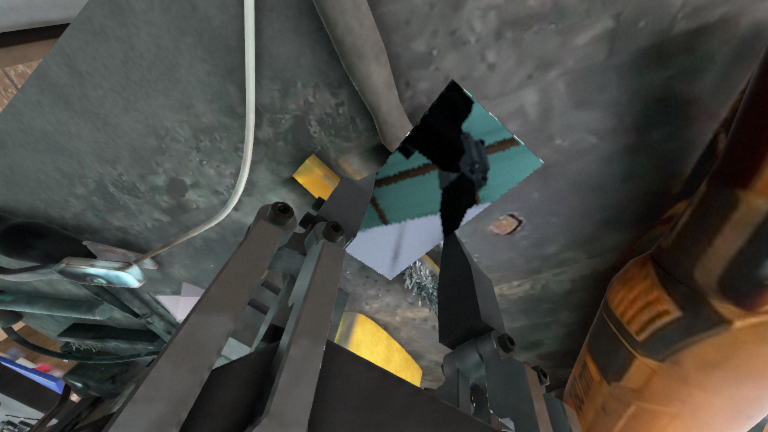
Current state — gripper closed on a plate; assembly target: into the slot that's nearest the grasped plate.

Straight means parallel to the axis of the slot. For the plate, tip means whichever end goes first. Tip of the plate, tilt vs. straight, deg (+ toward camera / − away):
-7°
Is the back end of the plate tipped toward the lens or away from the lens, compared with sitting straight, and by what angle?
Toward the lens, 7°
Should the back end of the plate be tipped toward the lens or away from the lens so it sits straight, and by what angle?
Away from the lens, 7°
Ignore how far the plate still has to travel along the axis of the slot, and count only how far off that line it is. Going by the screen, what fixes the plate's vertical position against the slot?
Bring it higher
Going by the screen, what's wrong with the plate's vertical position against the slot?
It's low
